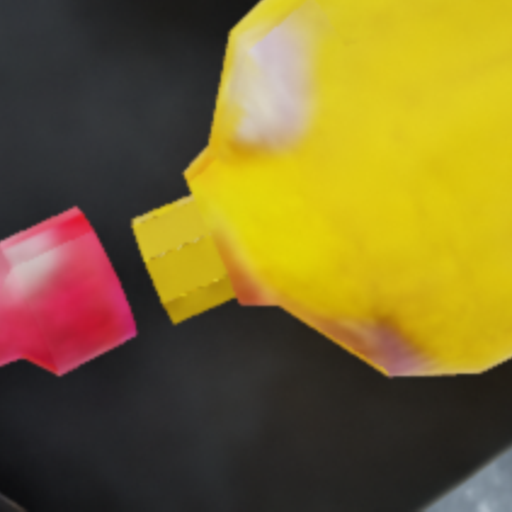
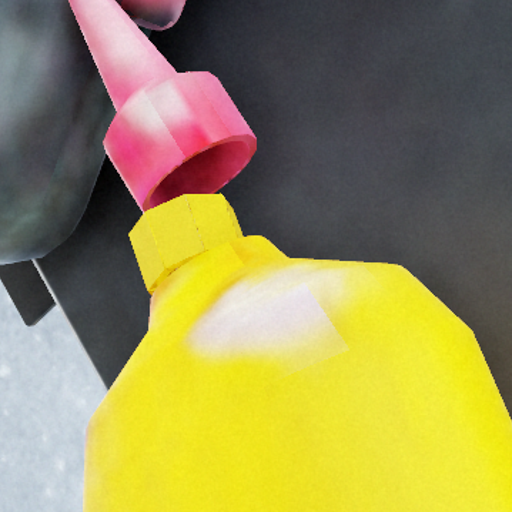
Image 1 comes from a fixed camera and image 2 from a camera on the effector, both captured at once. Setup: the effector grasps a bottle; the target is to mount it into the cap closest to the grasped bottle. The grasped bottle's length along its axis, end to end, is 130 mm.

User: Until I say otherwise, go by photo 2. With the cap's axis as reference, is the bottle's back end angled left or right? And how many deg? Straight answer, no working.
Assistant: left, 10.1°

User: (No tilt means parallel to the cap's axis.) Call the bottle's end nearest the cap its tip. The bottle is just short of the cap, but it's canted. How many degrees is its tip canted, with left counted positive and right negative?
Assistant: -10.1°

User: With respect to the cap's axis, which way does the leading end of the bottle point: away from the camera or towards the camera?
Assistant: away

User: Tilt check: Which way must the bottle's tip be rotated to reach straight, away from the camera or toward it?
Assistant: The tip must be rotated 10.1° toward the camera.

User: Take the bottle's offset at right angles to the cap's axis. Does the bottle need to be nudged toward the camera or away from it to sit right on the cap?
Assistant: Away from it

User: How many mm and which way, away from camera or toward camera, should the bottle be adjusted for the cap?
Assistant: 2.7 mm away from the camera.
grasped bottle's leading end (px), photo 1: (153, 270)
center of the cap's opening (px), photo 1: (103, 272)
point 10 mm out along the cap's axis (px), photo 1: (168, 242)
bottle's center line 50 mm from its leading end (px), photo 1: (480, 128)
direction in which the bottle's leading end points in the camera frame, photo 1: [-0.91, 0.38, -0.13]
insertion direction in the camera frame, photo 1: [-0.85, 0.37, -0.37]
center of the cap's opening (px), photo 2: (199, 176)
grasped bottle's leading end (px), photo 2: (181, 221)
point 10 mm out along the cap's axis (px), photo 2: (234, 233)
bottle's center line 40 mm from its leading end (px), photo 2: (275, 483)
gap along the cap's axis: 5.3 mm
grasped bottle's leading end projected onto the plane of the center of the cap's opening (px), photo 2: (162, 190)
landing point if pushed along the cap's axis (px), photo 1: (116, 288)
